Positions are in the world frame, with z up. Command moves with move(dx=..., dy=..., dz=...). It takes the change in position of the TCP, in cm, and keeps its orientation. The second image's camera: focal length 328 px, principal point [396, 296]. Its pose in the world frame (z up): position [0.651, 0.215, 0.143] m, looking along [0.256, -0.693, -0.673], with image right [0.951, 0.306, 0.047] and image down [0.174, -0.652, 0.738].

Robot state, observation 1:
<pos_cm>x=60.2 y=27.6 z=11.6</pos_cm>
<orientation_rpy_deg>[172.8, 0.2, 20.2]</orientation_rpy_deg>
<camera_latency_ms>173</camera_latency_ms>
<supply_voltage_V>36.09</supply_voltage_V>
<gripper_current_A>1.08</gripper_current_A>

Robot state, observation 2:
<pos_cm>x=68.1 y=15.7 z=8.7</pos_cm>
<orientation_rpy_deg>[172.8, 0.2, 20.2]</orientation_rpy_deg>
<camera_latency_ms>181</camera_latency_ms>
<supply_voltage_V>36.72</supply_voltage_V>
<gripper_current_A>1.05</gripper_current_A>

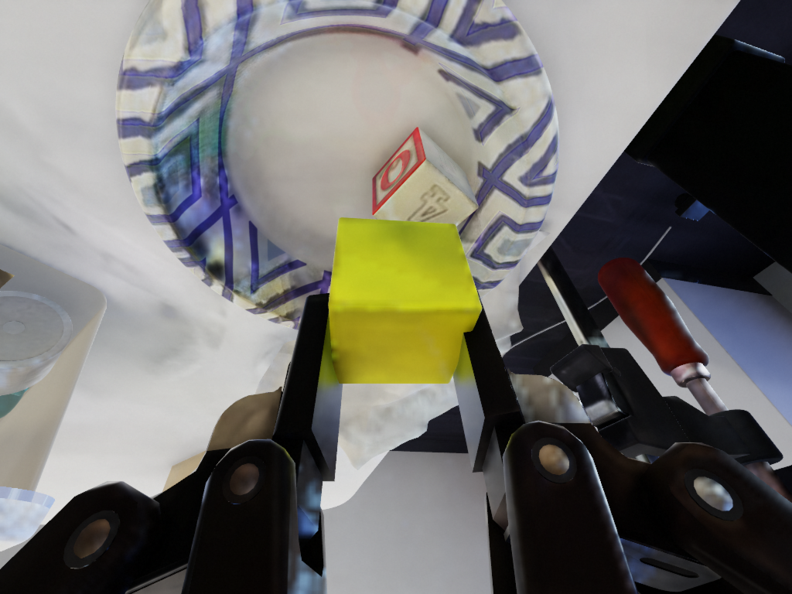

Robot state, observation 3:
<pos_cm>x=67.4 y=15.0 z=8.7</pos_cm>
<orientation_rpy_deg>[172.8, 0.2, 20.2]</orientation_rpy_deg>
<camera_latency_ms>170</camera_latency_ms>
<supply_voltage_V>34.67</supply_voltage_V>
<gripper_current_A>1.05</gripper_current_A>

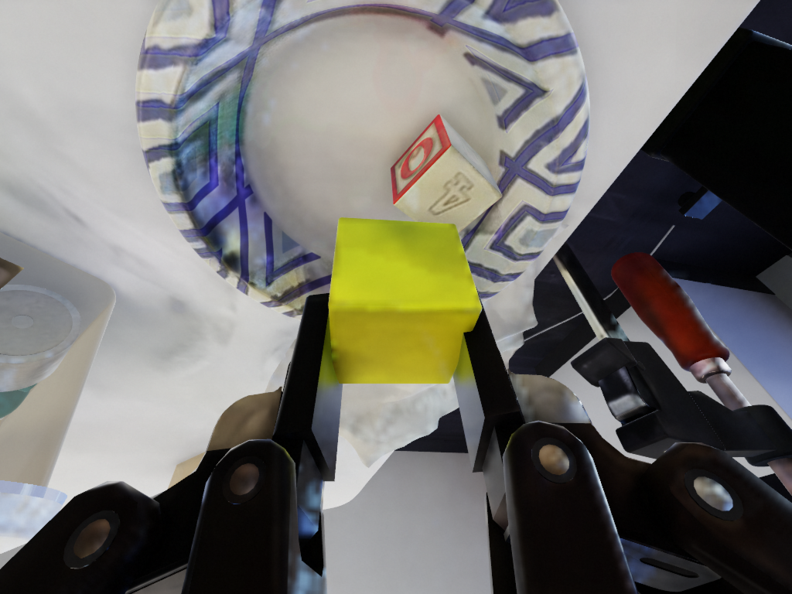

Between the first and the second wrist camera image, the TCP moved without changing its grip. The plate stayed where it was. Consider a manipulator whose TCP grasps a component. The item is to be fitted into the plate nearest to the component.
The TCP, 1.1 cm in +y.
move(dx=0.0, dy=1.1, dz=0.0)
